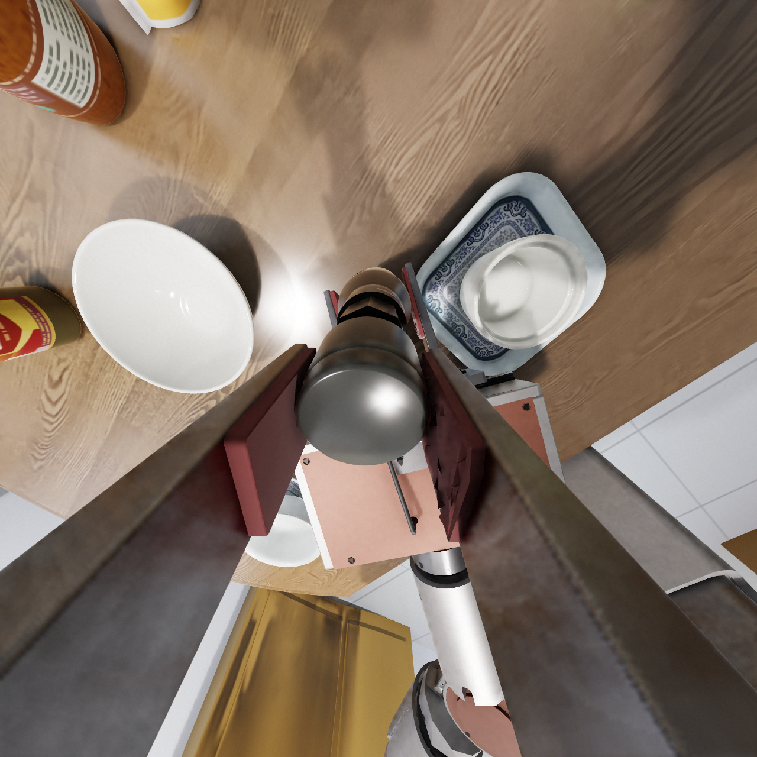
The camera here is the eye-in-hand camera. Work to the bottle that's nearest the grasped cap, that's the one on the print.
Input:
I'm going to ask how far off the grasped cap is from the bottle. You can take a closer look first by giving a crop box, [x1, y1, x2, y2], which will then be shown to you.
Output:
[250, 250, 460, 460]
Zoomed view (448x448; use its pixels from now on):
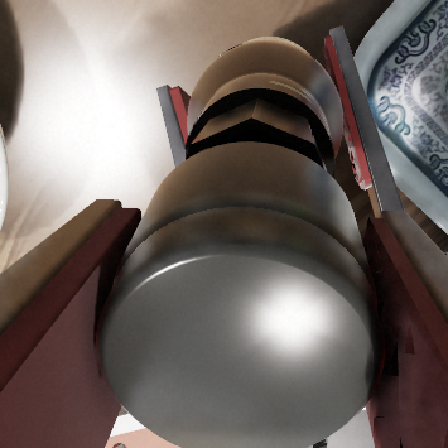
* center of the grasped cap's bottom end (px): (251, 246)
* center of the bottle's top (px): (254, 203)
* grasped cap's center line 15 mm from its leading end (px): (246, 304)
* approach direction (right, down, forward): [0.01, -0.42, 0.91]
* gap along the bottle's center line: 7 mm
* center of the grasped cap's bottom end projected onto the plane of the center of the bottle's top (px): (253, 229)
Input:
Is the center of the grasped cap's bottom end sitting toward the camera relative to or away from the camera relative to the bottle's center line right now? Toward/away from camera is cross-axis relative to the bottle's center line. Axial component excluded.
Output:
away
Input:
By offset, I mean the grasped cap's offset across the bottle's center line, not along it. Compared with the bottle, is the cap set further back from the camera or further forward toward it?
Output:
Further back
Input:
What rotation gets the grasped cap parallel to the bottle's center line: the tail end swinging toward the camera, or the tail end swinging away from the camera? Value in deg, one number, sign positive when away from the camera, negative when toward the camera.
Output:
-7
